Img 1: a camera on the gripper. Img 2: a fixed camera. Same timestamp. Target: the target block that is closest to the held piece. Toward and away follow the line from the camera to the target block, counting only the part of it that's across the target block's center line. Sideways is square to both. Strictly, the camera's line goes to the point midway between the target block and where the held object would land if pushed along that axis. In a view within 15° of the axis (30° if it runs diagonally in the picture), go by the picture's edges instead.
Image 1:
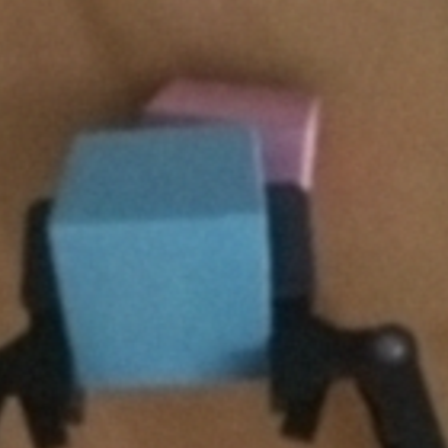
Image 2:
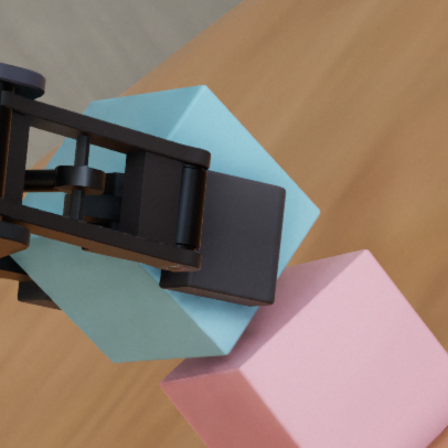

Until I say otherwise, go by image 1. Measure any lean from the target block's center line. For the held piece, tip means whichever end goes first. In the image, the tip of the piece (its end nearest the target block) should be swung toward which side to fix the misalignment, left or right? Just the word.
right

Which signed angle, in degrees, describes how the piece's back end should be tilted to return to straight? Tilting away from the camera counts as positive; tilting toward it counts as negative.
-5°

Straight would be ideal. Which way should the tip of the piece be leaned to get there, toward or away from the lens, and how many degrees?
Away from the lens, 5°

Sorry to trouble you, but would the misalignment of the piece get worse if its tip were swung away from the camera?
No

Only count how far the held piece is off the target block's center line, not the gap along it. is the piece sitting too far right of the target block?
no

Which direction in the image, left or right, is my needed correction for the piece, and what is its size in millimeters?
Right, 6 mm

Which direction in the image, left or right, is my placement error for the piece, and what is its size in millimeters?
Left, 6 mm

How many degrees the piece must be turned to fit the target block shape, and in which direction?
7° clockwise

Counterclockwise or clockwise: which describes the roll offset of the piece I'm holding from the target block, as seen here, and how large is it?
Counterclockwise, 7°.

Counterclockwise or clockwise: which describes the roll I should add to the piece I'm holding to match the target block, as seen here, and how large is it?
Clockwise, 7°.
